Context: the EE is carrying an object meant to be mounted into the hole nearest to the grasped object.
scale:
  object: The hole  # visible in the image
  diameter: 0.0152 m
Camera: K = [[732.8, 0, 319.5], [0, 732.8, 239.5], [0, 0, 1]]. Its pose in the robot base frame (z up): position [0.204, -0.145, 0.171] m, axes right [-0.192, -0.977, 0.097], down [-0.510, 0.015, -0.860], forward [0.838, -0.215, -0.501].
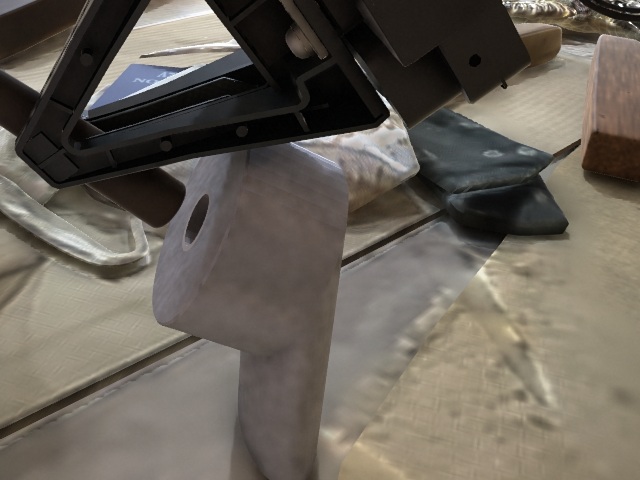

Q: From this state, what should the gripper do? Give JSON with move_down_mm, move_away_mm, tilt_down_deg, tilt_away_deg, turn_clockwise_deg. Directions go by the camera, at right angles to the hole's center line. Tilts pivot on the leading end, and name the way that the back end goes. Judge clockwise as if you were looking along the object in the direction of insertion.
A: {"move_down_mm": 0.6, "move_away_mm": 4.1, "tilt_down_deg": 11, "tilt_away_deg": 6, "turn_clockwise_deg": 0}
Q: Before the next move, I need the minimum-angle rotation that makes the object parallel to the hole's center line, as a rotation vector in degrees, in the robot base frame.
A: [-12, 0, 0]
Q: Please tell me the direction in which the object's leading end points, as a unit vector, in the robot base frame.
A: [0.00, -0.80, -0.60]
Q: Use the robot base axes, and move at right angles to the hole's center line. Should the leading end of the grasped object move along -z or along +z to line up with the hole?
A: -z
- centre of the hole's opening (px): (196, 219)
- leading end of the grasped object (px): (172, 208)
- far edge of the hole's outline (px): (190, 217)
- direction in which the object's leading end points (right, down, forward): [0.72, 0.51, 0.48]
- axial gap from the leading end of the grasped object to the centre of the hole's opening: 8 mm
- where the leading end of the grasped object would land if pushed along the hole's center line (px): (201, 219)
